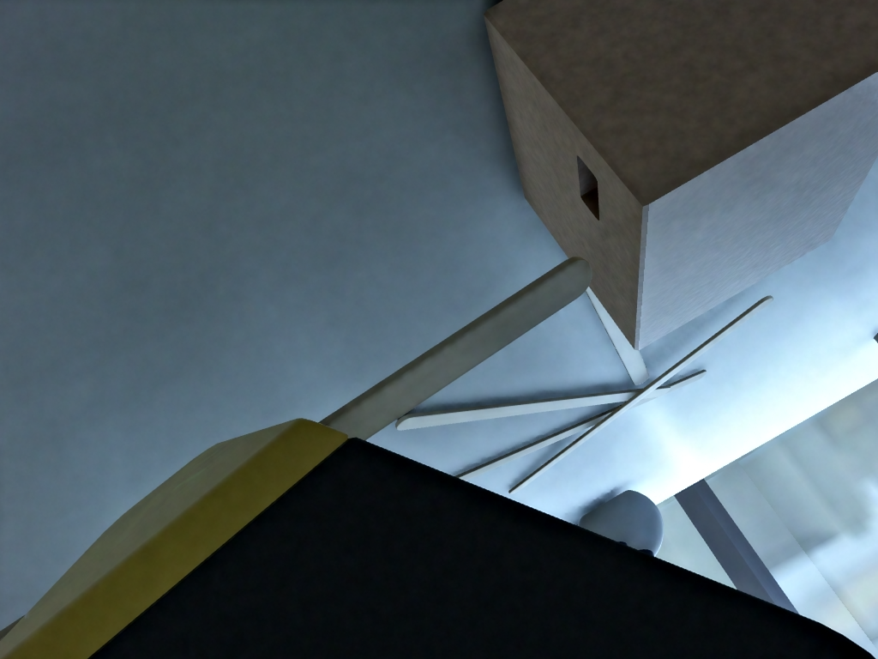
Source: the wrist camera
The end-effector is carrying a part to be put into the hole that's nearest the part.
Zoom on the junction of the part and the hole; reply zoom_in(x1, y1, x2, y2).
zoom_in(320, 60, 660, 400)
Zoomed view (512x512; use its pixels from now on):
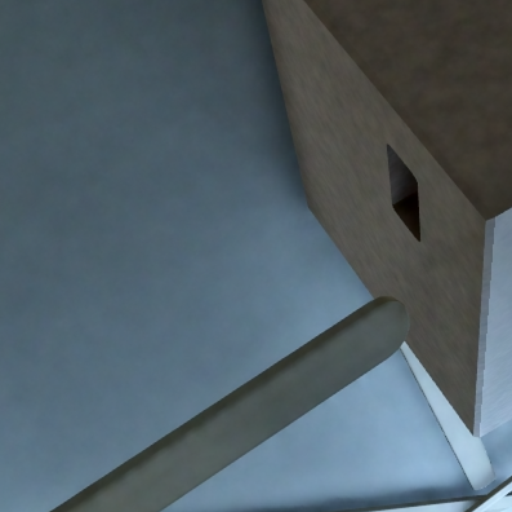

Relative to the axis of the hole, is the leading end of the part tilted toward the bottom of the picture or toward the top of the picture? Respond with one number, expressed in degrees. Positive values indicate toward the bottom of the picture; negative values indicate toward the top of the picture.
-3

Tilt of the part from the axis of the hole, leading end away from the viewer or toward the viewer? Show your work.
If it were straight, the part would be seen about 78° from end-on
It's seen about 67° from end-on
Its back end leans 78 - 67 = 11° toward the viewer, so its leading end points away from the viewer
So: Away

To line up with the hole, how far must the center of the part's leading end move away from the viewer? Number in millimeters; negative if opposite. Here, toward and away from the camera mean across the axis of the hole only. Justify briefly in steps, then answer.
Leading end at (405, 312), hole at (404, 194)
Gap along the axis ≈ 3.2 mm
Pushed straight in, it lands at (436, 295)
Its miss has a component of 22.0 px away from the viewer
Scale that way ≈ 3.03 px/mm
Offset = 22.0 / 3.03 = 7.3 mm
So: -7.3

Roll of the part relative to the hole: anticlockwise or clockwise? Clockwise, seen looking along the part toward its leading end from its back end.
Anticlockwise

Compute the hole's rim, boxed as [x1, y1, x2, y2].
[386, 140, 420, 245]

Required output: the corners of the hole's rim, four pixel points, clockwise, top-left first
(386, 140), (417, 179), (420, 245), (392, 208)

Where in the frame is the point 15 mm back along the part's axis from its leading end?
(273, 400)

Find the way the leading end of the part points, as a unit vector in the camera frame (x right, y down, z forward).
[0.82, -0.54, 0.18]

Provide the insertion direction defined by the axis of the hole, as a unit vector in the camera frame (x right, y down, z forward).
[0.87, -0.50, -0.02]

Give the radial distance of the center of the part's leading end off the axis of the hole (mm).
11.6 mm
